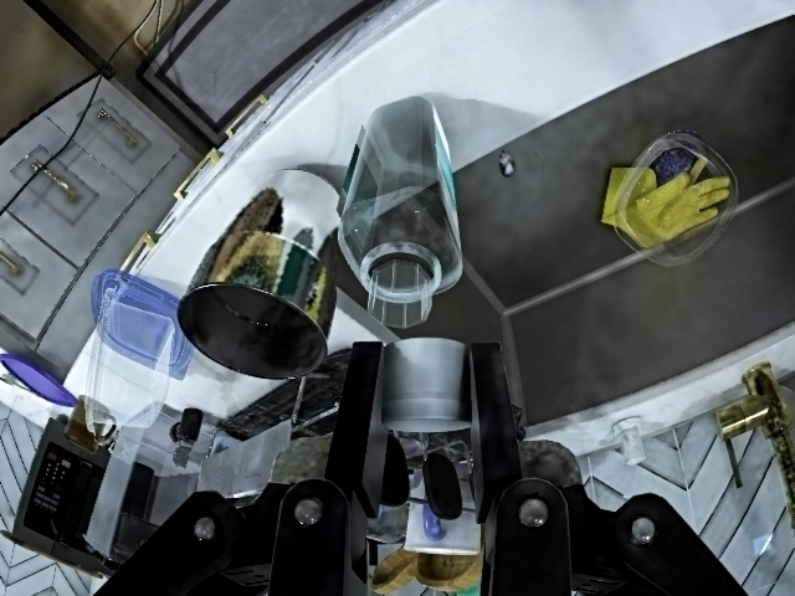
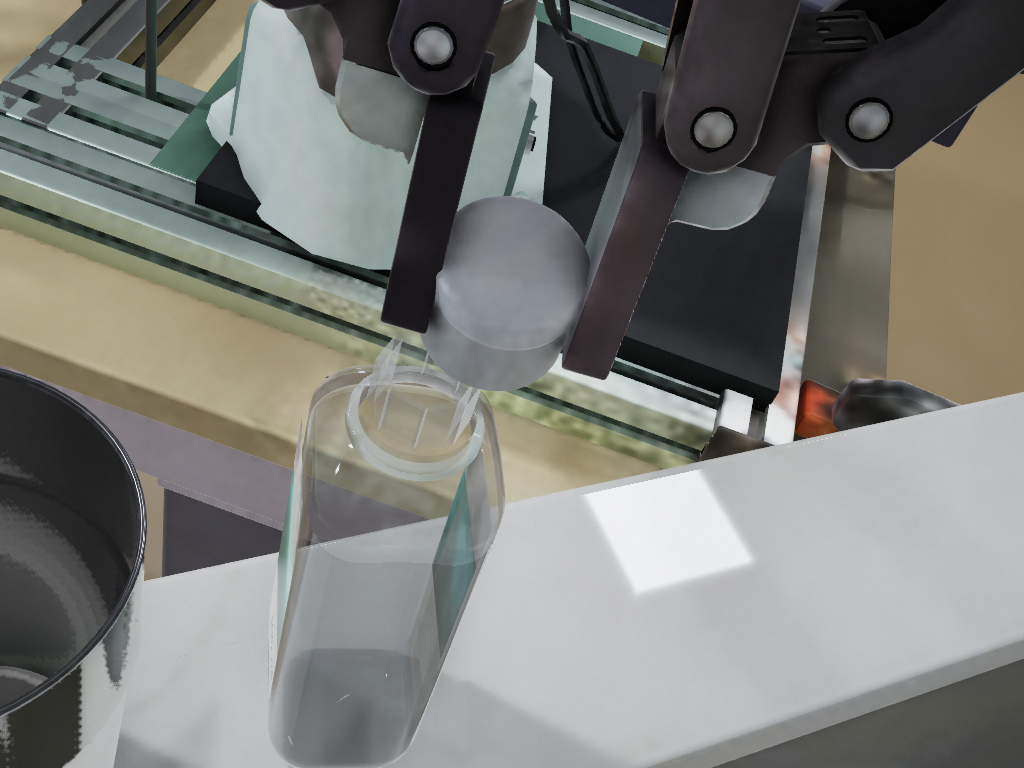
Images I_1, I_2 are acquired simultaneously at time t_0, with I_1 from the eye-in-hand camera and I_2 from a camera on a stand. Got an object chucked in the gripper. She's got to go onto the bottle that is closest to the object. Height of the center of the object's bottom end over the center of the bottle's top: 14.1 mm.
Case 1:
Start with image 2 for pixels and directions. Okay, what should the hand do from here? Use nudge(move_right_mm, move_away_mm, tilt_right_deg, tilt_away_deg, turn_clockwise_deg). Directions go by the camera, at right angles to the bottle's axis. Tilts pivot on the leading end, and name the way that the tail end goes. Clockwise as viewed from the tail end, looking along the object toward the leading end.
nudge(-7.4, 0.5, -1, 15, 0)
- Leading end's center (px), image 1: [425, 353]
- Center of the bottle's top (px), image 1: [398, 309]
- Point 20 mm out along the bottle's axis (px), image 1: [395, 372]
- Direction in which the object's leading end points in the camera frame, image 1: [0.02, -0.89, 0.45]
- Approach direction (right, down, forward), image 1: [0.05, -0.75, 0.66]
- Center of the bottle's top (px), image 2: [430, 369]
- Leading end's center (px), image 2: [491, 326]
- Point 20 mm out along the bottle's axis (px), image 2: [454, 283]
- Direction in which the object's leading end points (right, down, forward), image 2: [-0.19, 0.45, 0.87]
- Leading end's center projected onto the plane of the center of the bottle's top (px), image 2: [472, 384]
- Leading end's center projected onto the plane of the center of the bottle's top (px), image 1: [425, 310]
